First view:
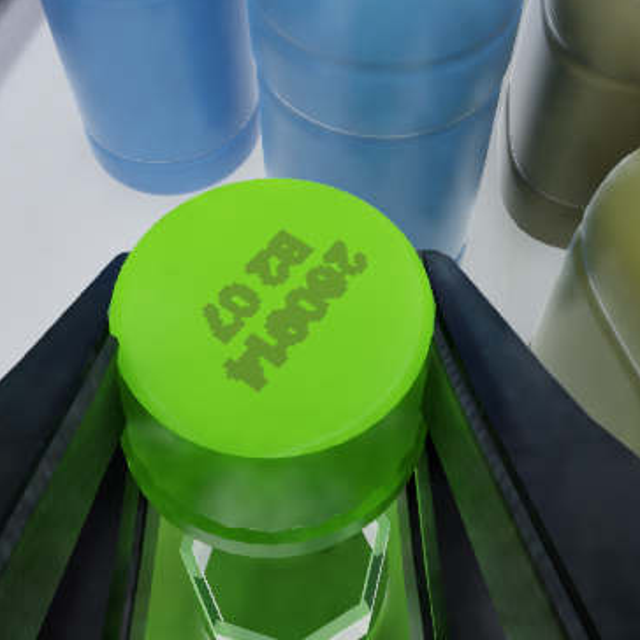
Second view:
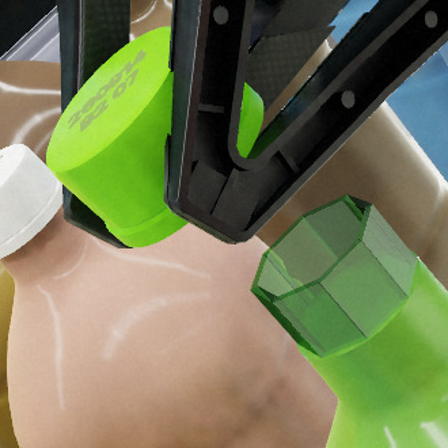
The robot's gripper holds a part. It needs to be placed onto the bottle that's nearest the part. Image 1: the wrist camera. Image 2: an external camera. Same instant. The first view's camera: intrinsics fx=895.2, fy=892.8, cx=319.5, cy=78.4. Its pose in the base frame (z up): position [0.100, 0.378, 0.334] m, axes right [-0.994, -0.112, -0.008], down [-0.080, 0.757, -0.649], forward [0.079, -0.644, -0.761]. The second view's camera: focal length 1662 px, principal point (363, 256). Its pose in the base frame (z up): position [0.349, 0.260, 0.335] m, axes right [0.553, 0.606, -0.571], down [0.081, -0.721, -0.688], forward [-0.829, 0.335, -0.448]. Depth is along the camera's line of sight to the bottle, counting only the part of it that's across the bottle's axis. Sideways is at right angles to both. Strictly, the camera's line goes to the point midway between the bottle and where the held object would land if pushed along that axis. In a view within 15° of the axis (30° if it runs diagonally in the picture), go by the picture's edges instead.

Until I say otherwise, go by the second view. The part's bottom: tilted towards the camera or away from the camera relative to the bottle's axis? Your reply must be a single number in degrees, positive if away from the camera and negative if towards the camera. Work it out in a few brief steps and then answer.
If it were straight, the part would be seen about 70° from end-on
It's seen about 68° from end-on
Its back end leans 70 - 68 = 2° towards the camera, so its bottom points away from the camera
Answer: 2
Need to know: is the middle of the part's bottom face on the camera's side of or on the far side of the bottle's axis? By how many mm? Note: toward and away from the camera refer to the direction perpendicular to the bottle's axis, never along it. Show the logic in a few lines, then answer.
The second view: bottom at (190, 167), bottle at (310, 247)
The first view: bottom at (275, 393), bottle at (285, 536)
Let g be the gap along the axis, d the offset away from the second view's camera, and s the offset to the right in the second view
s ≈ -6.6 mm
In the second view it looks 22.5 mm out along the axis: 0.9 g + 0.43 d + 0.01 s = 22.5
In the first view it looks 1.1 mm across the axis (right is positive): 0.8 d - 0.6 s = 1.1
Solving: g = 26.8 mm, d = -3.6 mm
Answer: 3.6 mm to the camera's side
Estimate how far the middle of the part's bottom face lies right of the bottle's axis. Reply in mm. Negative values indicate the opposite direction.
-6.6
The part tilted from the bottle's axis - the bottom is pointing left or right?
right
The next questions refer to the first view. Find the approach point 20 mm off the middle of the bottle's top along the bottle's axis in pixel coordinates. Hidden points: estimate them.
(278, 487)
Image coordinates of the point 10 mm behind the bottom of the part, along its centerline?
(273, 343)
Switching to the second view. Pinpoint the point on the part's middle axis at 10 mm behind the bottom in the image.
(146, 128)
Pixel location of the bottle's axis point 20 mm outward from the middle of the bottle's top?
(240, 164)
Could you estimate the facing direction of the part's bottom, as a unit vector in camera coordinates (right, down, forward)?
[0.65, 0.60, 0.47]
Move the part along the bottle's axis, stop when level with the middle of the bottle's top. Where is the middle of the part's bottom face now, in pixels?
(287, 279)
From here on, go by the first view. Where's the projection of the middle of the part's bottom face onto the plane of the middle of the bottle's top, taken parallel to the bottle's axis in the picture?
(284, 472)
